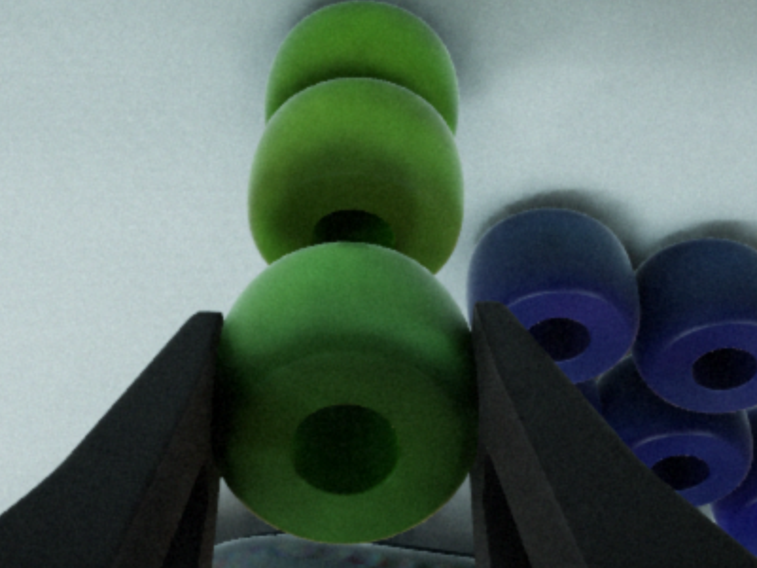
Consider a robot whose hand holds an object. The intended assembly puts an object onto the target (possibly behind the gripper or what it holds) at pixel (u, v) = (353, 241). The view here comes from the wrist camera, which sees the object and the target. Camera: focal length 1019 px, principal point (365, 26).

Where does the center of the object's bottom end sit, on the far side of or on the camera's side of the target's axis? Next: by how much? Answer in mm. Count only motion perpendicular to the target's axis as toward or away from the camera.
far side, 0.2 mm
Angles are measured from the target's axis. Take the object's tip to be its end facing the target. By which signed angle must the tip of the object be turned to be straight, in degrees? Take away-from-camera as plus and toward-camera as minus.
-15.2°
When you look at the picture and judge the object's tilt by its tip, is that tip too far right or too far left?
The tip is too far left.
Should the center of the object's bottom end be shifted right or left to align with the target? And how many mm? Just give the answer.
right, 0.2 mm
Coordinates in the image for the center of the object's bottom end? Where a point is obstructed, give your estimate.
(345, 334)
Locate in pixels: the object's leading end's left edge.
(231, 329)
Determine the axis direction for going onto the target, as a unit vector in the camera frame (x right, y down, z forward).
[0.04, -0.55, 0.83]
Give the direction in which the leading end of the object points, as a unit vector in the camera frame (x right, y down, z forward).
[-0.02, -0.32, 0.95]
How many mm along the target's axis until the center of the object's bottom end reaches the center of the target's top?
14.4 mm
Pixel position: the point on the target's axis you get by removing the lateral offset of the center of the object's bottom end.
(346, 333)
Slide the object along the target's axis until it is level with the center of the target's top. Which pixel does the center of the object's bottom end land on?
(351, 242)
